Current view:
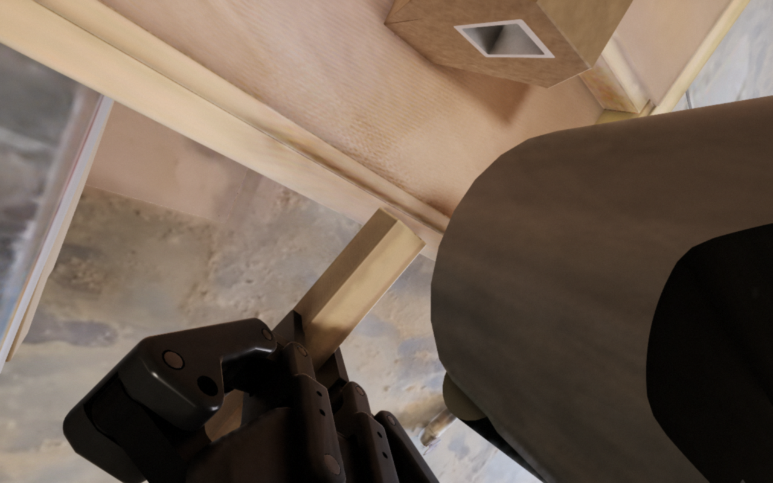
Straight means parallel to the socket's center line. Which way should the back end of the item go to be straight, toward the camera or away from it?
Away from the camera, by 10°.

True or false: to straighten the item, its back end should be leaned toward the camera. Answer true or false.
false

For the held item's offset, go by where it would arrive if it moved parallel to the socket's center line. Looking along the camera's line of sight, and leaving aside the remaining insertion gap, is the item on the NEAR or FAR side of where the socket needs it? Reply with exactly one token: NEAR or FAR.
NEAR

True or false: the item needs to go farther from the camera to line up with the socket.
True

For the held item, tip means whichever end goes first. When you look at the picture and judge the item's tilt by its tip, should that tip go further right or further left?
The tip should go further left.

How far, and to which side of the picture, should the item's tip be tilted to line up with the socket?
12° to the left

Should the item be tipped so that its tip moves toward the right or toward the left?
Its tip should move toward the left.
